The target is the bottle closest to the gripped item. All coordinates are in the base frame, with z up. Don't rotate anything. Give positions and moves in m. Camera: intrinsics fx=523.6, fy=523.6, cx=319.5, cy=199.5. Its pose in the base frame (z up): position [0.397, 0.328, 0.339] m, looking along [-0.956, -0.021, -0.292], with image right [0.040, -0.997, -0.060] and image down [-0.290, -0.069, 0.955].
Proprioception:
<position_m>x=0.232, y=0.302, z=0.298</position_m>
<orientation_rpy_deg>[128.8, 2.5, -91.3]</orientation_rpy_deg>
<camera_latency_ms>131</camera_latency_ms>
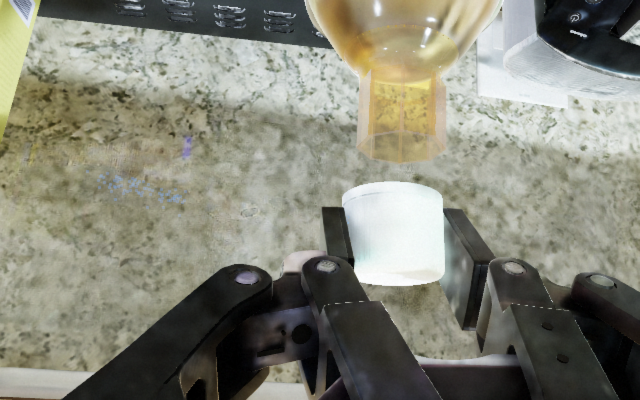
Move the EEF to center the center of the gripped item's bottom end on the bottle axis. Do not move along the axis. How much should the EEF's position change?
x=0.012, y=0.000, z=0.000
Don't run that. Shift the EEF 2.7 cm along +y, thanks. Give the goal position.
x=0.232, y=0.329, z=0.298
